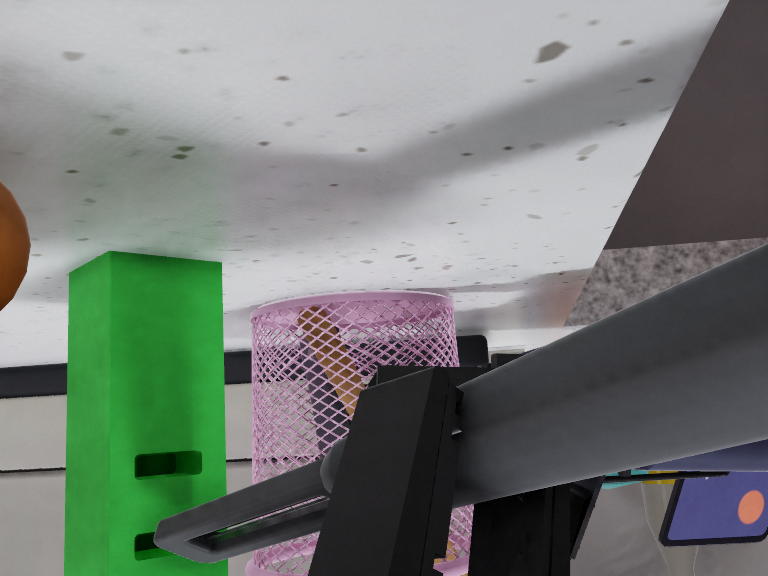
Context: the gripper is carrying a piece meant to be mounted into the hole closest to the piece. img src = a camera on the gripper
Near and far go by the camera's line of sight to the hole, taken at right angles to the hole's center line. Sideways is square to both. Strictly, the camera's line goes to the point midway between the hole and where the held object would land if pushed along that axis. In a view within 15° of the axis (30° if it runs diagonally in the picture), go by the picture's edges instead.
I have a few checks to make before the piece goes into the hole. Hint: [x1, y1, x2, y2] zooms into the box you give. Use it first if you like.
[100, 336, 340, 576]
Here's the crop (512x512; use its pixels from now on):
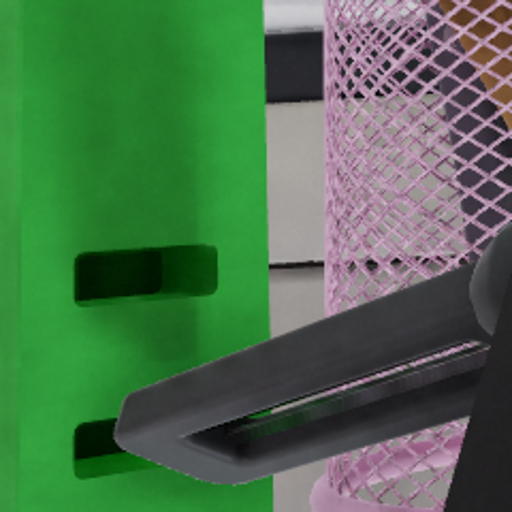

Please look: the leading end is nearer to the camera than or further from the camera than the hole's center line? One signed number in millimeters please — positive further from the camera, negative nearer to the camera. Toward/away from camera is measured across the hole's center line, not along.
-0.1

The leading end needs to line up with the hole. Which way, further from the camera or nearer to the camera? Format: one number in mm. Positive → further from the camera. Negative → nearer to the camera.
0.1

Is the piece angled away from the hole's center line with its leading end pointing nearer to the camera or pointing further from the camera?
Nearer

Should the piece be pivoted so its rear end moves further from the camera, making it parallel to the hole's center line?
No

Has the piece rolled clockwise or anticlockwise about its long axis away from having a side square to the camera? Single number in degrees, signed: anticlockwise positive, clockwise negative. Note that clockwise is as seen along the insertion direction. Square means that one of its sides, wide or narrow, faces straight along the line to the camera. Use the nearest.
-34

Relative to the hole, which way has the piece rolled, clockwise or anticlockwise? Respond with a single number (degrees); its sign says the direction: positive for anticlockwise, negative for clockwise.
-26

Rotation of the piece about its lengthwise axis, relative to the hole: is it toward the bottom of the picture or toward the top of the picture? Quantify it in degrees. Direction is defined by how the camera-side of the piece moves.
Up, 26°

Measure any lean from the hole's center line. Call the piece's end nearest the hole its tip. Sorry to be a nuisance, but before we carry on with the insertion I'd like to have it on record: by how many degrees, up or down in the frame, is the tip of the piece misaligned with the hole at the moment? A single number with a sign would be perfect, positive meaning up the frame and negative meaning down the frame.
-15°

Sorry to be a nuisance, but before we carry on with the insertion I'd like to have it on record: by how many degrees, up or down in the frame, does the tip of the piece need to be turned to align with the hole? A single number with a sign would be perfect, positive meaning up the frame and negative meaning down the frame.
+15°
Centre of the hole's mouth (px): (149, 440)
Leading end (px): (168, 444)
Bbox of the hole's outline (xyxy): [73, 402, 220, 481]
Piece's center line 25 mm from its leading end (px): (311, 396)
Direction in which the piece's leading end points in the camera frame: [-0.71, 0.39, 0.59]
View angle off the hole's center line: 26°
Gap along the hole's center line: 4.9 mm
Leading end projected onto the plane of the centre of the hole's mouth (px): (148, 441)
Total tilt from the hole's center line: 15°
